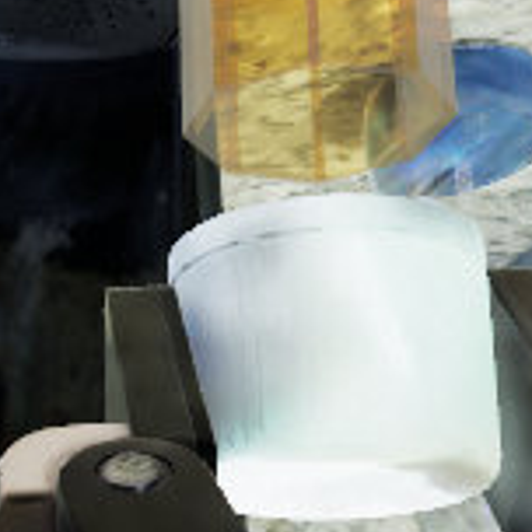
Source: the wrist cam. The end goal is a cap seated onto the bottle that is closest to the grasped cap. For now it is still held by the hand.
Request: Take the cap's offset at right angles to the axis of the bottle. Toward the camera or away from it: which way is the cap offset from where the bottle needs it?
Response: Away

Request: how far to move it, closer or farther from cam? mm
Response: closer, 8.1 mm
